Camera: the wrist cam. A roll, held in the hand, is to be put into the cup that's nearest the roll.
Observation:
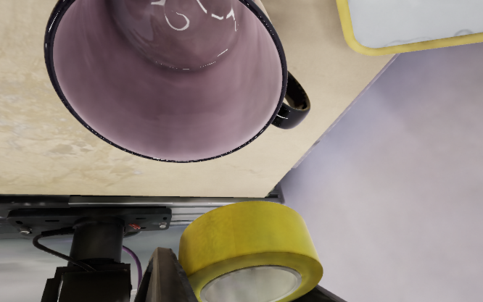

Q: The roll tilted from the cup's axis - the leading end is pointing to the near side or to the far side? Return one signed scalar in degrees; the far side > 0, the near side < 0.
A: +15

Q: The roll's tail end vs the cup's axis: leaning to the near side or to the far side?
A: Near side

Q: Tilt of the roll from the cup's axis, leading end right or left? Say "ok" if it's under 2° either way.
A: Right

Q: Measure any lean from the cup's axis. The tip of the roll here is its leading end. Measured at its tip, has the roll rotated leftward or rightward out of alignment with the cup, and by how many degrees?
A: Rightward, 3°

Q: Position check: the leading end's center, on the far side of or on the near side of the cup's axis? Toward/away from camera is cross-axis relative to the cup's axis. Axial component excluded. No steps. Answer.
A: Far side

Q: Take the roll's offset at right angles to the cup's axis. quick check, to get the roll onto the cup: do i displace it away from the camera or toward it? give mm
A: toward the camera, 19.9 mm
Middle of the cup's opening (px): [183, 99]
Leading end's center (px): [244, 241]
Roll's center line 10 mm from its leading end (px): [248, 267]
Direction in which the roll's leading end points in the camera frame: [-0.15, -0.67, 0.72]

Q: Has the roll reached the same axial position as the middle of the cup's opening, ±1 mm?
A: No
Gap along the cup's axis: 58.2 mm
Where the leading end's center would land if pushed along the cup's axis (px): [224, 128]
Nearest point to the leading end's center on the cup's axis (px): [191, 232]
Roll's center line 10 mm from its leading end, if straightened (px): [249, 269]
